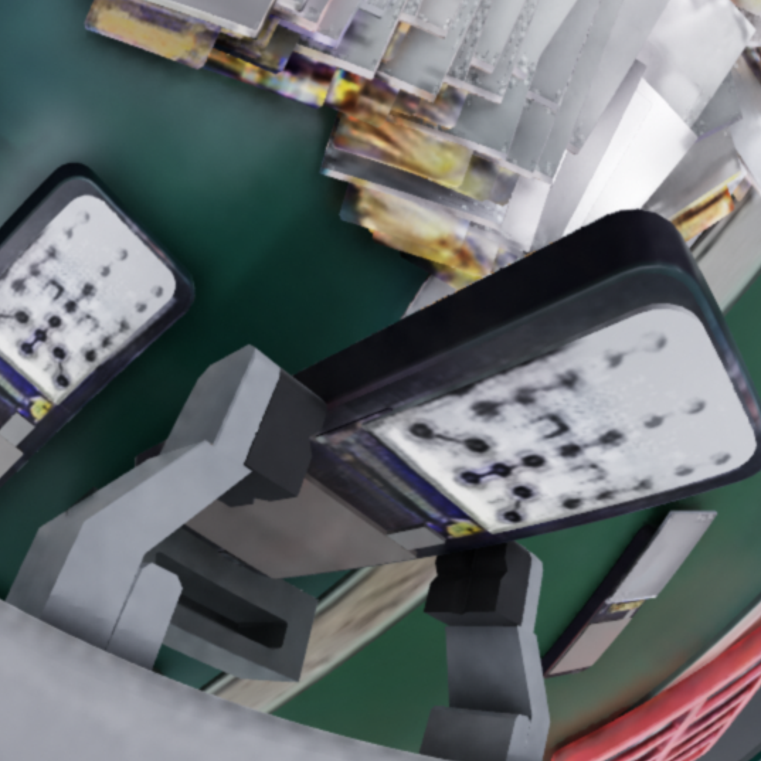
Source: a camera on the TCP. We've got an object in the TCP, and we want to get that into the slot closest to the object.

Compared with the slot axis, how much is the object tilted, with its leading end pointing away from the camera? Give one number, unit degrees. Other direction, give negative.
5

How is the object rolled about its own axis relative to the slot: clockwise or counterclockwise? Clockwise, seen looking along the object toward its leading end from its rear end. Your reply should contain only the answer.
Clockwise

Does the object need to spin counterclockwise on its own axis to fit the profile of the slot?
Yes

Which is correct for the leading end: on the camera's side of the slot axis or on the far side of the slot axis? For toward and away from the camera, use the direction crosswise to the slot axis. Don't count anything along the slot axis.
Camera's side

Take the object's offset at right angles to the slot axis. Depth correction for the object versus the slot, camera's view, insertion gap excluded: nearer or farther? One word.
farther

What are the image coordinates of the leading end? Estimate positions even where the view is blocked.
[199, 524]

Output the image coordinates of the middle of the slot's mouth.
[222, 606]

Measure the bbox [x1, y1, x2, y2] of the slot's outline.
[155, 552, 286, 649]

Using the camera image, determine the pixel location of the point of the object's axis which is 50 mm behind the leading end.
[326, 490]

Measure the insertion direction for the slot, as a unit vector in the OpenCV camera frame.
[-0.75, 0.34, 0.57]

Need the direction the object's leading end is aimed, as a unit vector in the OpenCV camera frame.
[-0.69, 0.35, 0.63]

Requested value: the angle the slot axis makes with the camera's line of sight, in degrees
37°

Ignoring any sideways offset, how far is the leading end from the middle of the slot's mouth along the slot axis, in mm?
15.3 mm

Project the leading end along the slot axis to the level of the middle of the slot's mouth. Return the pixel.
[168, 531]

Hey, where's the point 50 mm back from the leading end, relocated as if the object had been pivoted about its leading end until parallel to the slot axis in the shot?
[340, 490]
